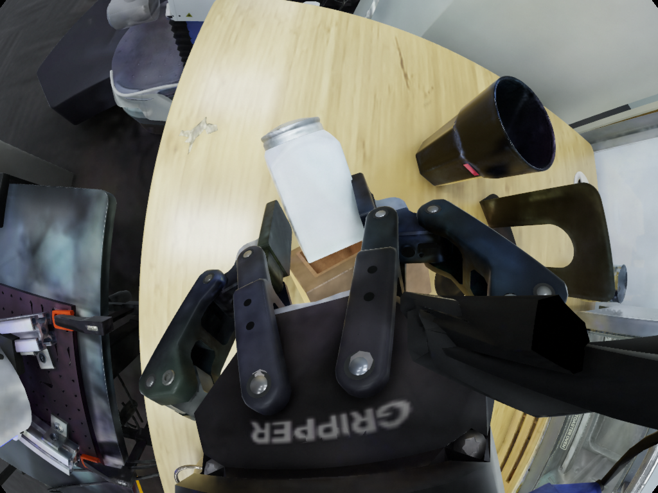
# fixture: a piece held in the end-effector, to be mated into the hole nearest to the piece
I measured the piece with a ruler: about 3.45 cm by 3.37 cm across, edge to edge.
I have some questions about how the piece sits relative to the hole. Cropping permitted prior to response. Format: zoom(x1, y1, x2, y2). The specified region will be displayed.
zoom(190, 90, 500, 400)
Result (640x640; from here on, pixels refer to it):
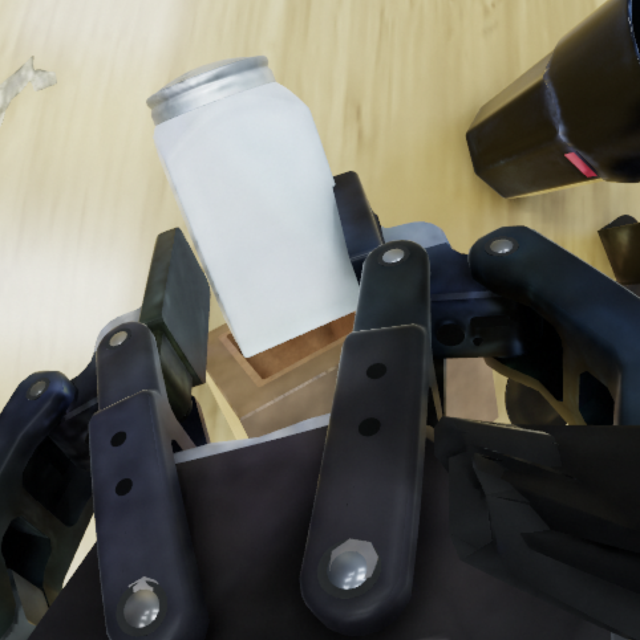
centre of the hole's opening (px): x=292, y=329
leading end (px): x=293, y=312
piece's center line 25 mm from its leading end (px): x=261, y=226
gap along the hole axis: 18.1 mm
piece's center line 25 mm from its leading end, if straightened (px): x=262, y=229
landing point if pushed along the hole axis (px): x=313, y=365
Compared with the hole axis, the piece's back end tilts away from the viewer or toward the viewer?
away
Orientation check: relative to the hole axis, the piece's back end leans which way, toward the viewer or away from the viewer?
away
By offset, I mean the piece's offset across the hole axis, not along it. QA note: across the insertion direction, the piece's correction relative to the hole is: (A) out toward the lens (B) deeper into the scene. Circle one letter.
B
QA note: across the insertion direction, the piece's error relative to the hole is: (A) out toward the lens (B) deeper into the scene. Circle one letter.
A
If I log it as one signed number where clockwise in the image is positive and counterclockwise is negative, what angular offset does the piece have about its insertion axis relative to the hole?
7°
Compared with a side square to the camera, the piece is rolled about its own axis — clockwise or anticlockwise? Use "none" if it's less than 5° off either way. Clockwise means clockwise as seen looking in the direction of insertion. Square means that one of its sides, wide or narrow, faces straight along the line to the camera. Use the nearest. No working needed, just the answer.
anticlockwise
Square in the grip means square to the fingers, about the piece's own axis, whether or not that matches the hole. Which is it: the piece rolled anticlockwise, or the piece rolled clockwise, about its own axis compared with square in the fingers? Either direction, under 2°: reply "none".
anticlockwise
